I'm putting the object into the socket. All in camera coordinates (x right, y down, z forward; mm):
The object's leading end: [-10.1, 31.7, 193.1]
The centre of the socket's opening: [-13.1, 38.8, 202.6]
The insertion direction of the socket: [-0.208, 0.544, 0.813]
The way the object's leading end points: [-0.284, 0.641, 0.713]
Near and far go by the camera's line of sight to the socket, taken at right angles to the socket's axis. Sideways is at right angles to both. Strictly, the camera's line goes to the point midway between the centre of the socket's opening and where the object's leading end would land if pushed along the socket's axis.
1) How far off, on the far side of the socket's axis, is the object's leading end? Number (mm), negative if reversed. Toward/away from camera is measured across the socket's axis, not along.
0.8

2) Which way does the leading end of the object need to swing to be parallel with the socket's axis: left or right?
Right

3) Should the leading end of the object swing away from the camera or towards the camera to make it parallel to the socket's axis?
Away

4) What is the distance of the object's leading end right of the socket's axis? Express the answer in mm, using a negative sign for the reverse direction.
0.3
